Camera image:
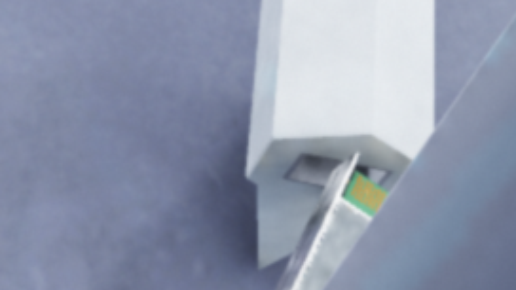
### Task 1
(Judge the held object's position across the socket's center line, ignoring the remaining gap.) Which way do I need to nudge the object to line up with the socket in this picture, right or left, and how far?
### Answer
Left, 7.0 mm
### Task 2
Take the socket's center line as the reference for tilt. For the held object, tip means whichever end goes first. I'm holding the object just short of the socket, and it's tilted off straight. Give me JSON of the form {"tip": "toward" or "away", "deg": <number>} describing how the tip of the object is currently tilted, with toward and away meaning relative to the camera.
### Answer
{"tip": "away", "deg": 10}
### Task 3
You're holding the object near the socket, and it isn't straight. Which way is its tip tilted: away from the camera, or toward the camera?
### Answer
away
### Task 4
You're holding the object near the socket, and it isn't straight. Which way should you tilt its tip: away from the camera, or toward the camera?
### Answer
toward
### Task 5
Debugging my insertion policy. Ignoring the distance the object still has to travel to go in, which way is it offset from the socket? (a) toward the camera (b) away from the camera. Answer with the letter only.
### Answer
a
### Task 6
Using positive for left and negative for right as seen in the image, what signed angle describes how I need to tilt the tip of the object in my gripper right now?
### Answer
18°
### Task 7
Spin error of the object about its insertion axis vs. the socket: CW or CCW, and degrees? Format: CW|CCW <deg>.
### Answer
CW 7
